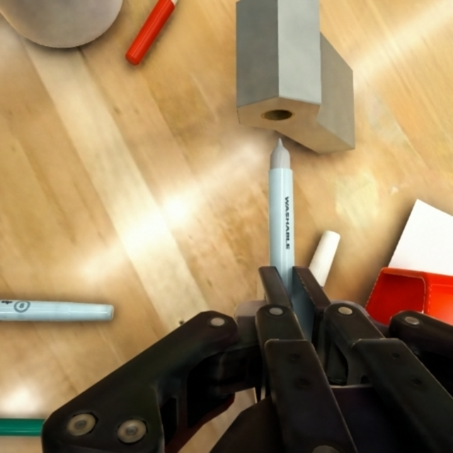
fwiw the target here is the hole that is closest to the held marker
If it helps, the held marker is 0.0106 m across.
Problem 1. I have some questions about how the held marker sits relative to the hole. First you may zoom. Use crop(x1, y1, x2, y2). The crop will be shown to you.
crop(210, 100, 360, 250)
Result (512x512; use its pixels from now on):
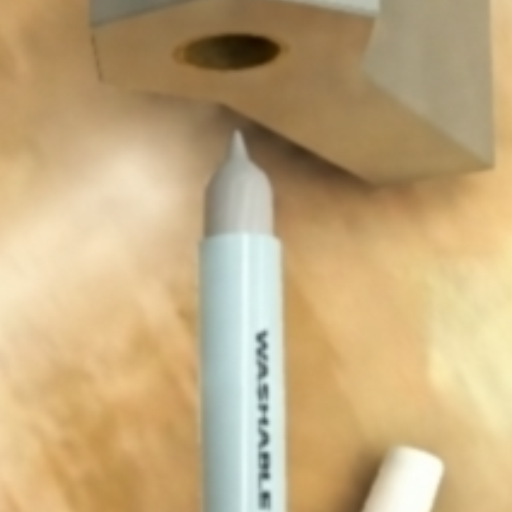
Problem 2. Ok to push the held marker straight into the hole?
Not yet. Tilt the held marker's rear end 2.2° away from the viewer, pivoting on its leading end. Shift the held marker 4.1 mm toward the viewer. Then guide it straight in.
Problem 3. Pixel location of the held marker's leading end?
(236, 131)
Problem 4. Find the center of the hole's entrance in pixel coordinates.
(230, 52)
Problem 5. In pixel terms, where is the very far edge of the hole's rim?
(230, 70)
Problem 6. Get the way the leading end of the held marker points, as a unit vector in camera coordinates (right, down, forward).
[0.00, -0.99, 0.13]
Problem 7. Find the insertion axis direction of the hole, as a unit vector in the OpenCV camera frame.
[0.00, -1.00, 0.09]
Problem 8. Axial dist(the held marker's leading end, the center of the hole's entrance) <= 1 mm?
no
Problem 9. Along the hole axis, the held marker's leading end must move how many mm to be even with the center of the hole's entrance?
8.8 mm
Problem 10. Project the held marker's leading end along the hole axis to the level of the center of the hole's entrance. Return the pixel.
(235, 64)
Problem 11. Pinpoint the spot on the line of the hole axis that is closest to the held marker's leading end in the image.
(231, 121)
